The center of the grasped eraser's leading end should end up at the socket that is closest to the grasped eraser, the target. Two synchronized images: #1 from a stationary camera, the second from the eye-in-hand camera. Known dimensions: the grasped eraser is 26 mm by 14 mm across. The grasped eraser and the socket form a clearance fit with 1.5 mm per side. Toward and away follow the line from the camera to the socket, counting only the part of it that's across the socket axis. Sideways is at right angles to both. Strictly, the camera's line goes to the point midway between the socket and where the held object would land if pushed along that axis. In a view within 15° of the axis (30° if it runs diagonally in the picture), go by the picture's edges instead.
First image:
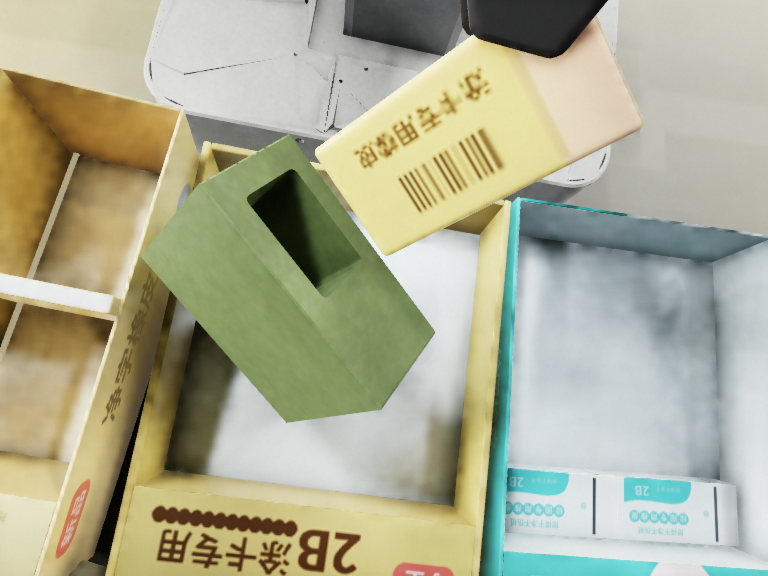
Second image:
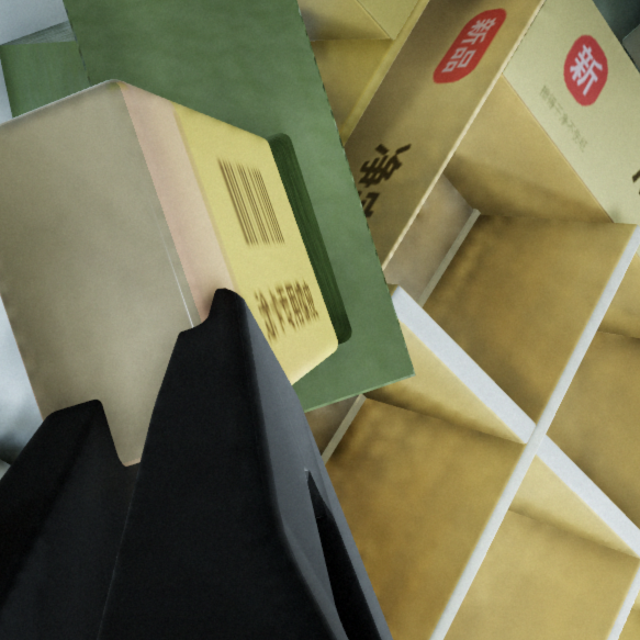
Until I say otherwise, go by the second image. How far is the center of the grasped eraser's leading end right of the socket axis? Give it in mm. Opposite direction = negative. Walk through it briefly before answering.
Leading end at [248, 261], socket at [260, 254]
Gap along the axis ≈ 18.2 mm
Pushed straight in, it lands at [240, 260]
Its miss has a component of 19.7 px left
Scale that way ≈ 7.6 px/mm
Offset = 19.7 / 7.6 = 2.6 mm
Answer: -2.6

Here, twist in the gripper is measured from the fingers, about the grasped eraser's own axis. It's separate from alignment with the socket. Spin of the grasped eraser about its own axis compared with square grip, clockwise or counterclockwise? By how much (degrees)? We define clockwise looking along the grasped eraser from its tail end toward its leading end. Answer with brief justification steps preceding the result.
Across its leading end, its midline runs from [211, 155] to [285, 368]
Square in the fingers, that would run from [215, 154] to [281, 369]
So it's rolled about 2° counterclockwise
Answer: 2° counterclockwise

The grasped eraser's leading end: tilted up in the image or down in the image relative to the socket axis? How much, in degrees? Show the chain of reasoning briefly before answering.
Leading end at [248, 261]
50 mm back along its center line: [98, 281]
If it were straight, that would be at [287, 269]
The difference has a component of 12.4 px down in the image
At about 14.09 px/mm, that's 12.4 / 14.09 = 0.9 mm
Its tail end leans asin(0.9 / 50) = 1° that way, so its leading end points up in the image
Answer: 1° up

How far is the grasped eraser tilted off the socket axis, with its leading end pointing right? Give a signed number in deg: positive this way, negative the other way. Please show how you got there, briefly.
Leading end at [248, 261]
50 mm back along its center line: [98, 281]
If it were straight, that would be at [287, 269]
The difference has a component of 188.2 px left
At about 14.14 px/mm, that's 188.2 / 14.14 = 13.3 mm
Its tail end leans asin(13.3 / 50) = 15° that way, so its leading end points right
Answer: 15

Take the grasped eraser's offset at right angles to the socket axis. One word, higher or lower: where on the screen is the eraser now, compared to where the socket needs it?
lower

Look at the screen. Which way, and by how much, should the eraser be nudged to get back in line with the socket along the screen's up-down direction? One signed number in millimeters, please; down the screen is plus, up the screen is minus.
-0.7 mm

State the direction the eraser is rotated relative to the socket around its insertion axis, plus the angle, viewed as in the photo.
counterclockwise, 2°

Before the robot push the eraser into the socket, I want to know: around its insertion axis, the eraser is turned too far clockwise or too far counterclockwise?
Too far counterclockwise
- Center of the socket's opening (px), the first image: [308, 232]
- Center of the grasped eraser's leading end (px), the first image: [360, 196]
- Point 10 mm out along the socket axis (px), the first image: [331, 216]
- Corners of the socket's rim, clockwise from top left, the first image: [244, 197], [293, 167], [364, 261], [325, 300]
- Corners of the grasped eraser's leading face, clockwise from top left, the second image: [156, 176], [267, 134], [342, 349], [229, 387]
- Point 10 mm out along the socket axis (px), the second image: [265, 255]
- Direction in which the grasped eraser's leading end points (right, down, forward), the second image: [0.18, -0.03, 0.98]
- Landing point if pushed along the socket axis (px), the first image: [315, 227]
